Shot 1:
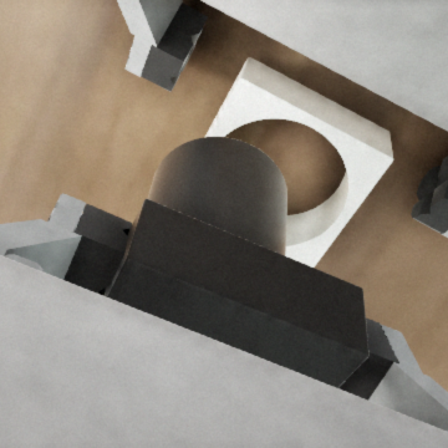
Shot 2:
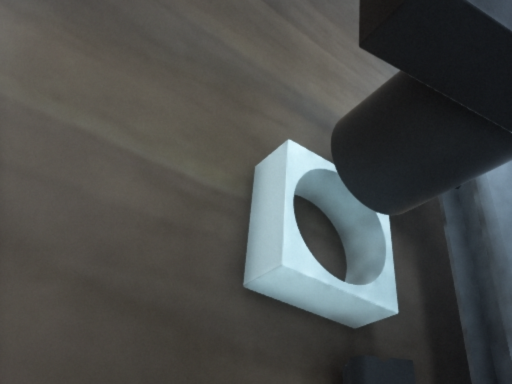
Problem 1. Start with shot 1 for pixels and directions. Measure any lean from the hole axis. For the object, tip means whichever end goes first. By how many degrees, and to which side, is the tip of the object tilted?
4.7° to the left
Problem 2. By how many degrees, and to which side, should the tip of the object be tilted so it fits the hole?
4.7° to the right
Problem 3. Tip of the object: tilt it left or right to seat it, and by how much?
Right by 4.7°
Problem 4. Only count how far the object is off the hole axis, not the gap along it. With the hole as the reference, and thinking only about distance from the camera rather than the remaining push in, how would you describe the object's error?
Closer to the camera than the target
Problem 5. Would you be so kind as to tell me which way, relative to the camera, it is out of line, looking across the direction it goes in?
Toward the camera
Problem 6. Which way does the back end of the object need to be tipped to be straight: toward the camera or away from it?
The back end needs to be tipped toward the camera.
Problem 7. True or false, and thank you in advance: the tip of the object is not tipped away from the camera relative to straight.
True
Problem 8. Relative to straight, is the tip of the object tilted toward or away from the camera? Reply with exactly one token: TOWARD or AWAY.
TOWARD
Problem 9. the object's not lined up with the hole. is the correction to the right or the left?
to the right
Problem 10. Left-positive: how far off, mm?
14.3 mm
